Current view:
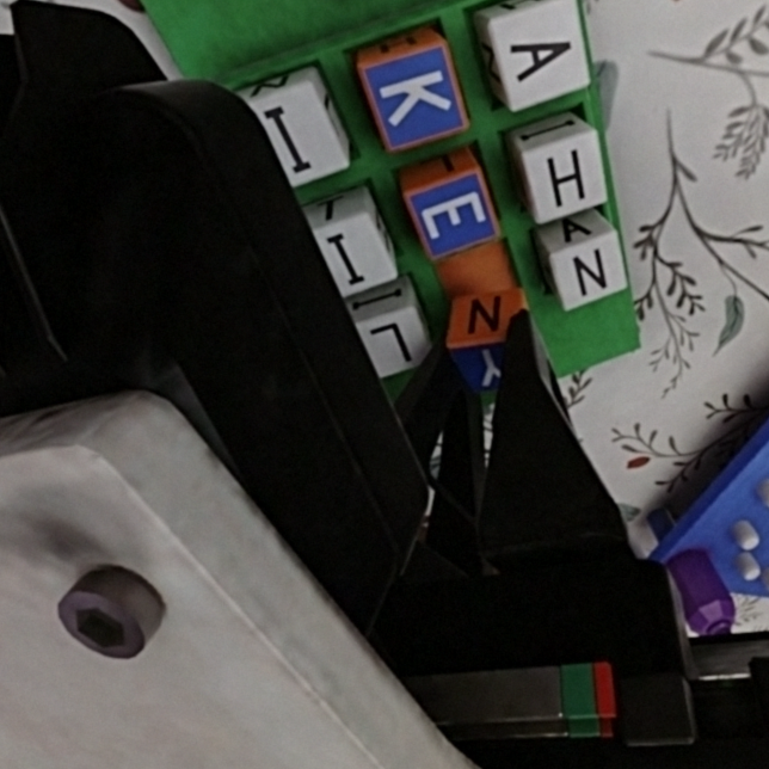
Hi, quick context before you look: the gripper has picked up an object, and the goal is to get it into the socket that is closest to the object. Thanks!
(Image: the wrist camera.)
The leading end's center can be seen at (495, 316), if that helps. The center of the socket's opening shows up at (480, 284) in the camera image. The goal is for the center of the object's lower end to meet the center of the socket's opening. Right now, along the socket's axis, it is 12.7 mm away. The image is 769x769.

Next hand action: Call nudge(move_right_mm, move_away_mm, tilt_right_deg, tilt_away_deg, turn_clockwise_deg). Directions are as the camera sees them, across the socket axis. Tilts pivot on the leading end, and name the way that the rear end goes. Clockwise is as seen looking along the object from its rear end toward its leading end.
nudge(-0.7, -4.5, 18, -5, -2)

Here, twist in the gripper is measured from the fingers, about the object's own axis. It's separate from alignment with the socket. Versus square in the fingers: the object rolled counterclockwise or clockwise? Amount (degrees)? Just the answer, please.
clockwise, 7.9°

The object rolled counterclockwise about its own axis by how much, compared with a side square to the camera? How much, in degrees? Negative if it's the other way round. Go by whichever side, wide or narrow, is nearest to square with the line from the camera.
+17.0
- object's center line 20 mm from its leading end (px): (491, 367)
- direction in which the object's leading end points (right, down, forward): [0.04, -0.68, 0.73]
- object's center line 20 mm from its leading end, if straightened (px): (511, 356)
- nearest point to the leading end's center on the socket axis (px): (488, 305)
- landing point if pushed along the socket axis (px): (486, 295)
